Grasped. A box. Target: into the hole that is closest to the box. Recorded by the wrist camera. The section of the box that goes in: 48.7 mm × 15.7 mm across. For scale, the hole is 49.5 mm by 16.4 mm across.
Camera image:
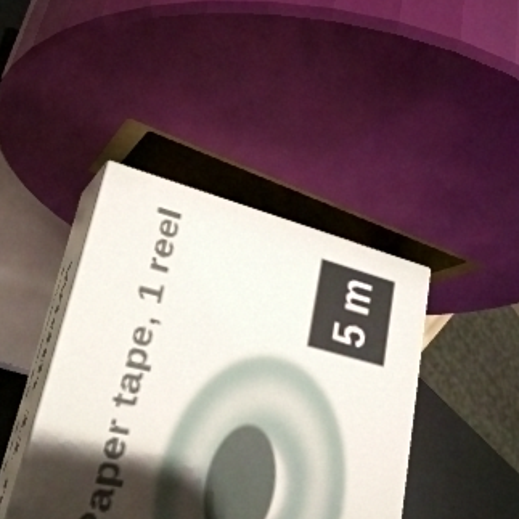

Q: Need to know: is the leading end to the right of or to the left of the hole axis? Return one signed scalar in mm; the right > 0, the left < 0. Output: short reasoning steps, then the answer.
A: Leading end at [259, 228], hole at [291, 219]
Gap along the axis ≈ 1.5 mm
Pushed straight in, it lands at [261, 219]
Its miss has a component of 30.0 px to the left
Scale that way ≈ 7.07 px/mm
Offset = 30.0 / 7.07 = 4.2 mm
Answer: -4.2
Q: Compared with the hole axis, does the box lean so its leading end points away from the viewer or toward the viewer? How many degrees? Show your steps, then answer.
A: If it were straight, the box would be seen about 67° from end-on
It's seen about 71° from end-on
Its tail end leans 71 - 67 = 4° away from the viewer, so its leading end points toward the viewer
Answer: toward, 4°
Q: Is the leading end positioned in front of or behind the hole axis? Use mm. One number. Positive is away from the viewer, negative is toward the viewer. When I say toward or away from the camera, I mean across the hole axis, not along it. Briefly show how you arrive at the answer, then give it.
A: Leading end at [259, 228], hole at [291, 219]
Gap along the axis ≈ 1.5 mm
Pushed straight in, it lands at [261, 219]
Its miss has a component of 5.1 px away from the viewer
Scale that way ≈ 2.88 px/mm
Offset = 5.1 / 2.88 = 1.8 mm
Answer: 1.8
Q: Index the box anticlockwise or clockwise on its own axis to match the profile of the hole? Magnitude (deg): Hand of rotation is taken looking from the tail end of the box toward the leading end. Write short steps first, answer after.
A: Across its leading end, its midline runs from [94, 172] to [398, 275]
Matched to the hole, that would run from [95, 170] to [395, 276]
So it's rolled about 2° anticlockwise
Answer: clockwise, 2°
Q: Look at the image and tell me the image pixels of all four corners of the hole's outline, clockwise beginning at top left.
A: [147, 128], [468, 262], [394, 285], [109, 176]
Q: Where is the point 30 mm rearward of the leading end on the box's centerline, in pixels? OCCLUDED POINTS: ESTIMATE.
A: [216, 444]
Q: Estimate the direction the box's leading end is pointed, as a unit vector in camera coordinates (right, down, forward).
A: [0.20, -0.93, 0.30]
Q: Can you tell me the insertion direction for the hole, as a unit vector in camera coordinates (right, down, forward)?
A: [0.19, -0.91, 0.37]
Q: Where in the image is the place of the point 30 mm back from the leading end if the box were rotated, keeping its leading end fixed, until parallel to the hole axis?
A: [216, 443]
